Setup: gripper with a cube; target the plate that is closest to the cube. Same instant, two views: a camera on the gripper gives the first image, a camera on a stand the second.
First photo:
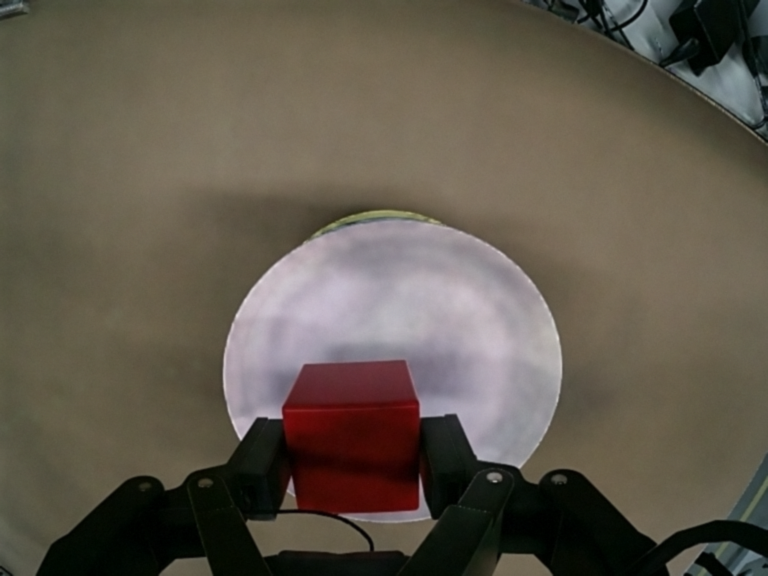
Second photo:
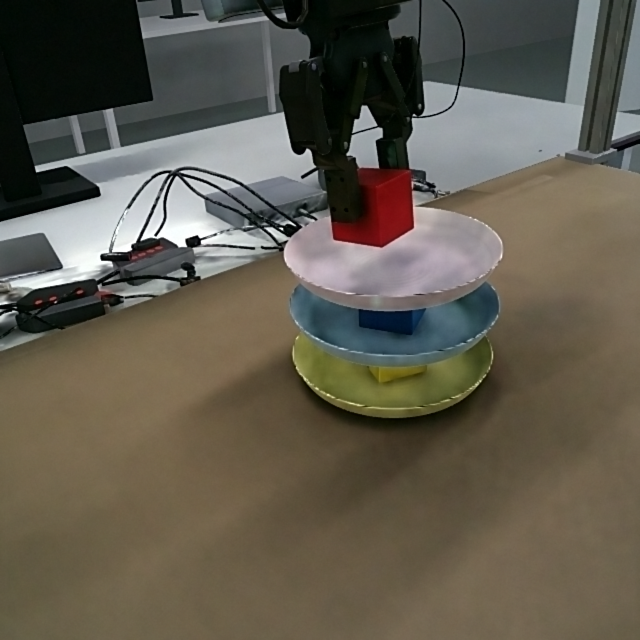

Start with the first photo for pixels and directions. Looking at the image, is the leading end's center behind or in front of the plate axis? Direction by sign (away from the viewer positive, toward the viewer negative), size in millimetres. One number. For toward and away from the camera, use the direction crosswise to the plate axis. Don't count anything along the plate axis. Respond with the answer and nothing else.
-4

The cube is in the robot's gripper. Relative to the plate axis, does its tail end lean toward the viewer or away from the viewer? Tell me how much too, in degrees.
6° toward

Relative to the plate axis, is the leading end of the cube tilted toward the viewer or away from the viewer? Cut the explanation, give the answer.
Away

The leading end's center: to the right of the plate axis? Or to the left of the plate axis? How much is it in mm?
19 mm left

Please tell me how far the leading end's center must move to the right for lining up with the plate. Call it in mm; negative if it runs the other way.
19
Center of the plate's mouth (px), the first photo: [394, 399]
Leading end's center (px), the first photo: [357, 409]
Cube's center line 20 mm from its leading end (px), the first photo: [356, 428]
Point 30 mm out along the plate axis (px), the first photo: [398, 430]
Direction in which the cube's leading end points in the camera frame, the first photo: [-0.04, -0.13, 0.99]
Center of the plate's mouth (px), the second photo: [390, 245]
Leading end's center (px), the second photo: [373, 235]
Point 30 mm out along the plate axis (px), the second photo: [390, 212]
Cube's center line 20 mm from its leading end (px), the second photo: [371, 211]
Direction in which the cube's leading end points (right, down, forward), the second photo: [0.12, 0.89, 0.44]
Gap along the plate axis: 16 mm
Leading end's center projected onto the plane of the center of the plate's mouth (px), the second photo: [374, 252]
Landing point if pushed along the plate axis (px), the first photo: [358, 393]

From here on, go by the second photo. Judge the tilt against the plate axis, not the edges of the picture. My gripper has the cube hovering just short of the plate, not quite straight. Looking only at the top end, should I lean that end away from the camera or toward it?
Toward the camera.

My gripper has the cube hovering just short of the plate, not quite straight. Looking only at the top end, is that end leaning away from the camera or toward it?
Away from the camera.
